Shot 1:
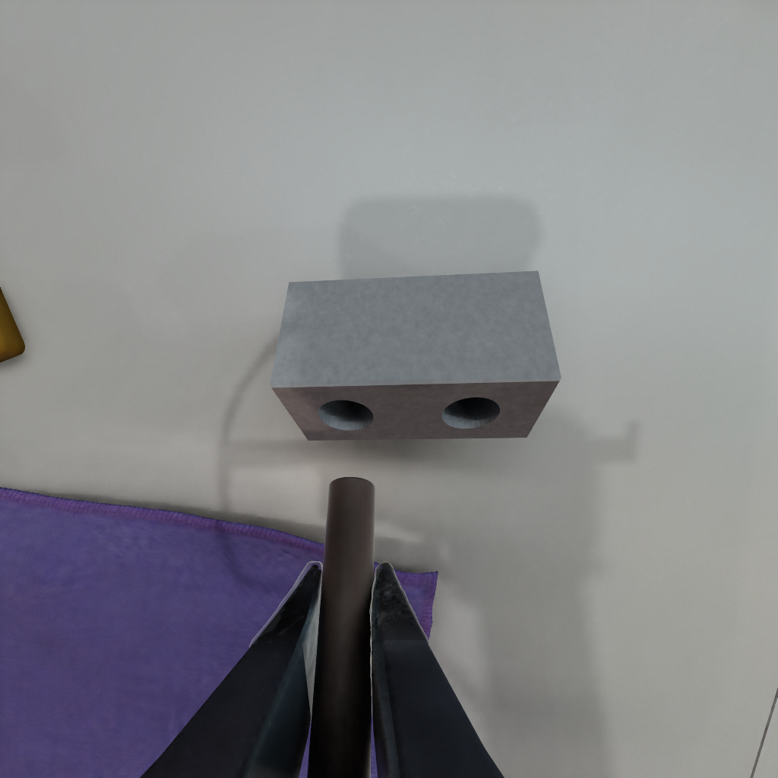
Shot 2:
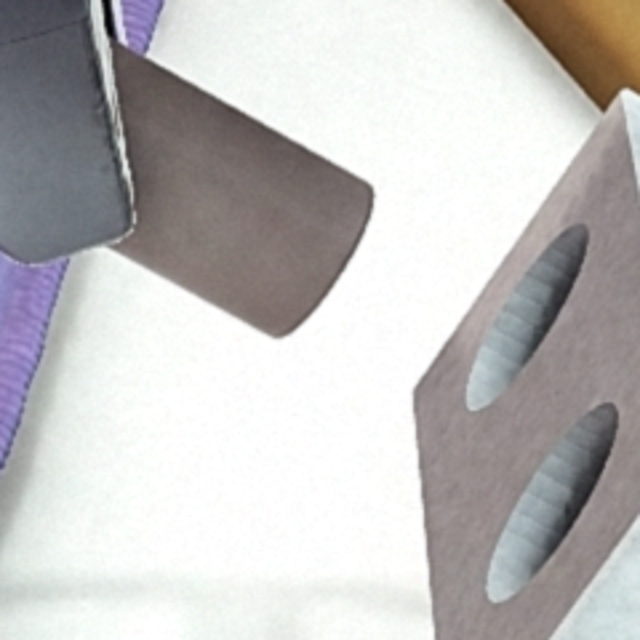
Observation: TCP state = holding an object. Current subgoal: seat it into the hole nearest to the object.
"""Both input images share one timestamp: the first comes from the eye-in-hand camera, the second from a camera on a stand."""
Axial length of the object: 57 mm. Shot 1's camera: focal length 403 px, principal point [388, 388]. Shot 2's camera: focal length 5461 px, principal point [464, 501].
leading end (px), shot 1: [352, 485]
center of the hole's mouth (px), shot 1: [346, 416]
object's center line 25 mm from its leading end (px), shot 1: [347, 592]
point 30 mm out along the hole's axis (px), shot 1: [337, 530]
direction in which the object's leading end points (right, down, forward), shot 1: [0.00, -0.87, 0.49]
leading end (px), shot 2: [326, 264]
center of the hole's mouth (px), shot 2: [526, 317]
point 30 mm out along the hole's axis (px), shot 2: [230, 154]
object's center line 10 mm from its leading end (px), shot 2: [227, 210]
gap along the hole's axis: 18.2 mm
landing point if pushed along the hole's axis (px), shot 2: [505, 361]
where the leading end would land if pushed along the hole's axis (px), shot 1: [356, 421]

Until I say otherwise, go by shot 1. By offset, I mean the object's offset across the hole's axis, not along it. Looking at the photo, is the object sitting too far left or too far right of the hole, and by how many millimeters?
Too far right, 2.9 mm

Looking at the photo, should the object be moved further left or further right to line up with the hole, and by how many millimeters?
Further left, 2.9 mm

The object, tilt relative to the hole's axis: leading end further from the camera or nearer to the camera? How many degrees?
1° further

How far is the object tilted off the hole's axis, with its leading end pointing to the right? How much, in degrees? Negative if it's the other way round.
-1

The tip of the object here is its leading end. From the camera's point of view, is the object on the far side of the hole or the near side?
The far side

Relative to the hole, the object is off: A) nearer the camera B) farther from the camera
B
